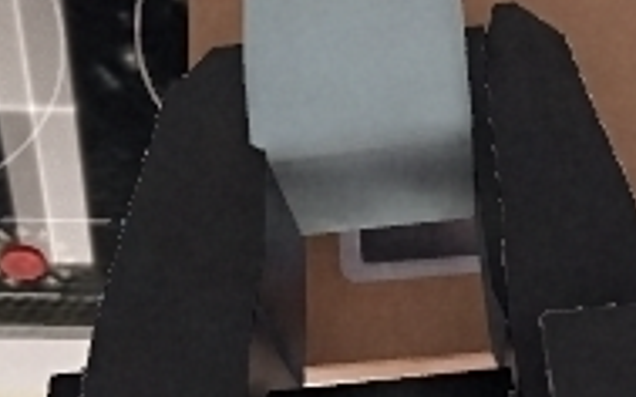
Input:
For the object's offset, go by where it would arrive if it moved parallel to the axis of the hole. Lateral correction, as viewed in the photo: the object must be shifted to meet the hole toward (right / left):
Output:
Right

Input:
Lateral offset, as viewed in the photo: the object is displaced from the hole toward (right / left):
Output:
Left

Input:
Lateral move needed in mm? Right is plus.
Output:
9.2 mm

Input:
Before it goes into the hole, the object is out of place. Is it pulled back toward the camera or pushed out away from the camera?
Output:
Pulled back

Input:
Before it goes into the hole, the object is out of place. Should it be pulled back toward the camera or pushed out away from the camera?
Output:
Pushed out

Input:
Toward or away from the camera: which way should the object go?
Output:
Away from the camera

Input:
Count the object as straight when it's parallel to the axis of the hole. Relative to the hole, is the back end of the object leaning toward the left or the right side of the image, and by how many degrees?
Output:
Toward the left side, 3.6 degrees

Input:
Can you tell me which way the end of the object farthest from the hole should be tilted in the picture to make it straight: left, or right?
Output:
Right

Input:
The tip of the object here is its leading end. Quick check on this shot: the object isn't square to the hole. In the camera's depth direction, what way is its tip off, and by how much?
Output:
Toward the camera, 7.9°

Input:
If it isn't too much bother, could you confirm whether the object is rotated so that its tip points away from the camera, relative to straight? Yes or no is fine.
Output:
No
